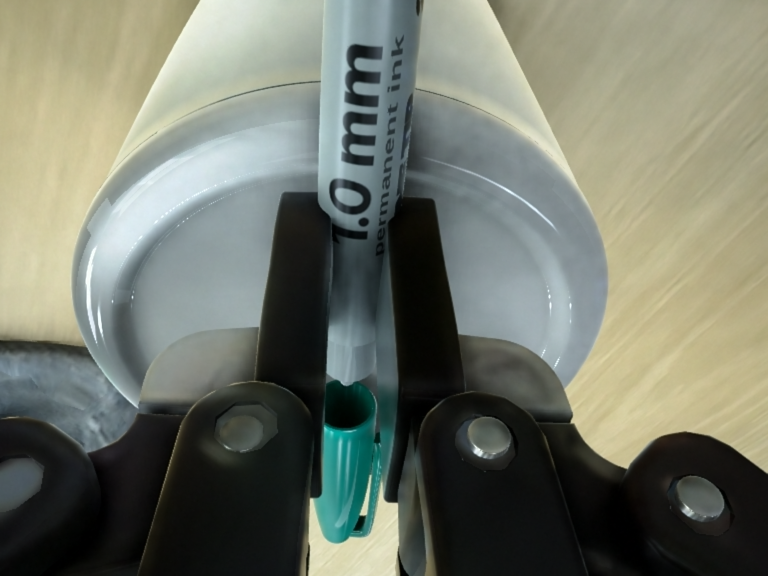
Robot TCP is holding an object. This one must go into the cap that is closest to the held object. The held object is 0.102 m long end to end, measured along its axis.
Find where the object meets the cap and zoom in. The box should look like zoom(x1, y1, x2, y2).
zoom(230, 270, 460, 500)
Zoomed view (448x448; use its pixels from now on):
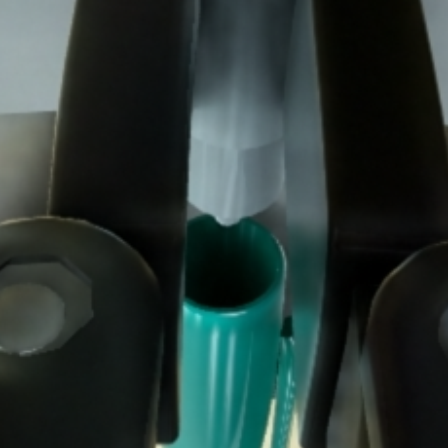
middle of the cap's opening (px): (222, 261)
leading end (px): (227, 219)
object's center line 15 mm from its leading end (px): (235, 114)
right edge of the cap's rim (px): (278, 263)
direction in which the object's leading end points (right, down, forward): [-0.08, 0.69, 0.72]
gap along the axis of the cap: 6.9 mm
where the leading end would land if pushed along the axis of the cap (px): (225, 264)
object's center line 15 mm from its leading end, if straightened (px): (234, 109)
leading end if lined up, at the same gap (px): (224, 216)

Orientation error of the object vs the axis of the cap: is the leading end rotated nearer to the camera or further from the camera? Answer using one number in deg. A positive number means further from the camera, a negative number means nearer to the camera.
2

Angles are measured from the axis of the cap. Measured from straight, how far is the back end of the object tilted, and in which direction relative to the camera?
2°, toward the camera

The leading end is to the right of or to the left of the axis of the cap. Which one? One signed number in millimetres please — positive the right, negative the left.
0.3

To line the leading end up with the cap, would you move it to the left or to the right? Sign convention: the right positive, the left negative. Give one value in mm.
-0.3
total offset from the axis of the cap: 0.4 mm
